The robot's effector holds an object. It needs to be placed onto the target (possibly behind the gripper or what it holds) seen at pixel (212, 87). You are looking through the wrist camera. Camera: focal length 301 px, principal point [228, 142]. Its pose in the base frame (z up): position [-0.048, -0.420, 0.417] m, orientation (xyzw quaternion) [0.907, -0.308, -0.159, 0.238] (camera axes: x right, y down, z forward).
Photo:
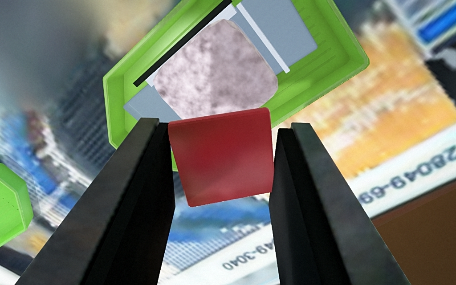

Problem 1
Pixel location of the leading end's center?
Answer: [225, 159]
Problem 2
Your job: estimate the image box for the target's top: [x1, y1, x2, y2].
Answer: [148, 18, 279, 142]
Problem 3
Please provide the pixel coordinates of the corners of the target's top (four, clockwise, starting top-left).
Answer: [148, 83], [222, 18], [279, 92], [204, 142]
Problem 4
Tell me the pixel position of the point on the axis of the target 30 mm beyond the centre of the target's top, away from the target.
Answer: [189, 134]
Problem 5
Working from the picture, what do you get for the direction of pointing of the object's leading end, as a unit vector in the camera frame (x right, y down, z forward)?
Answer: [0.02, -0.53, 0.85]
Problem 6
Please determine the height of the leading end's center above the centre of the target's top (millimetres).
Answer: 33.9
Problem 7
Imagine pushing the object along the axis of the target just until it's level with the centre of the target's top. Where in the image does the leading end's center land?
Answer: [240, 99]
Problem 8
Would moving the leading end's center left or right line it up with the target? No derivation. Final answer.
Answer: Left
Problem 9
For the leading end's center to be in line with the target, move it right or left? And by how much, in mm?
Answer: 9.9 mm left
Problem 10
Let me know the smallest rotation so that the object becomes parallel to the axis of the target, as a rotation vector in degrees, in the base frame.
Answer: [-4, -6, 0]
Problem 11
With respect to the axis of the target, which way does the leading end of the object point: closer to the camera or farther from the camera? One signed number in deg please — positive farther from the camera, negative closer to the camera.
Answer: 2.9
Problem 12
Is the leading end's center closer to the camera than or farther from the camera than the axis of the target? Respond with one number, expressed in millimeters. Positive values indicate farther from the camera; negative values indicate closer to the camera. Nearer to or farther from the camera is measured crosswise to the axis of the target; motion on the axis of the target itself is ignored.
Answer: 0.3
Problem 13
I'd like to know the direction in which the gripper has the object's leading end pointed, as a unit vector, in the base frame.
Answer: [-0.10, 0.07, -0.99]
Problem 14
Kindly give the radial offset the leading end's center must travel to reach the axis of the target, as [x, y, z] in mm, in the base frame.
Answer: [-4.9, 8.7, 0.0]
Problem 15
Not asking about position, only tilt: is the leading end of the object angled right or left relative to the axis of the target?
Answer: Left
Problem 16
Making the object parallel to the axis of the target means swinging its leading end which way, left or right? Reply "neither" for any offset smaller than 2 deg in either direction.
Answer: Right
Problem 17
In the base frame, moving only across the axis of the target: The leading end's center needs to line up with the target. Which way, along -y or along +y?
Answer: +y
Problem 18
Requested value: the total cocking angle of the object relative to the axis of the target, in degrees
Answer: 6.8
